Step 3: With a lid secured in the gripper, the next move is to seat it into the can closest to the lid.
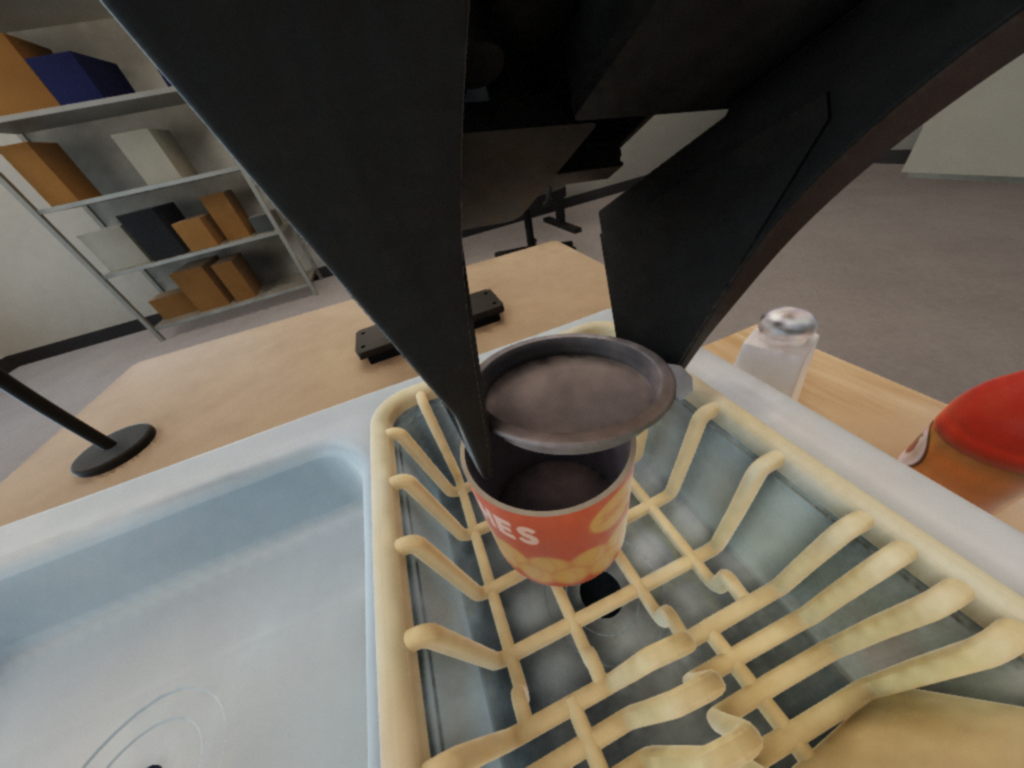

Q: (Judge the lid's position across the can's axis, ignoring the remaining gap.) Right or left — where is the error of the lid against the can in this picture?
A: Right

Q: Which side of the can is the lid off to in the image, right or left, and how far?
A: Right, 9.2 mm

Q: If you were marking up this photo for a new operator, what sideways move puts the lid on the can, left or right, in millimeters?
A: Left, 9.2 mm

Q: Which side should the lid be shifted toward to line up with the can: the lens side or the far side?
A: the lens side

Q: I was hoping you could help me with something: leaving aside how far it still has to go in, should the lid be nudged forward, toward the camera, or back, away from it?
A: forward

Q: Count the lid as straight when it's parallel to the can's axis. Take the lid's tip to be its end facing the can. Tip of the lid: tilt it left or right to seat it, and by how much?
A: Right by 2°

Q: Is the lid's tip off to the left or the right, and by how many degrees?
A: The left, 2°

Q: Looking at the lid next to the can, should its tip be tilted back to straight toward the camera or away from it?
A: Its tip should be tilted back away from the camera.

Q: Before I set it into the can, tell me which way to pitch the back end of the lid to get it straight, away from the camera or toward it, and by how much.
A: Toward the camera by 7°

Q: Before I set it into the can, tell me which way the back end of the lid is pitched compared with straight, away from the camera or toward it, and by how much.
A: Away from the camera by 7°
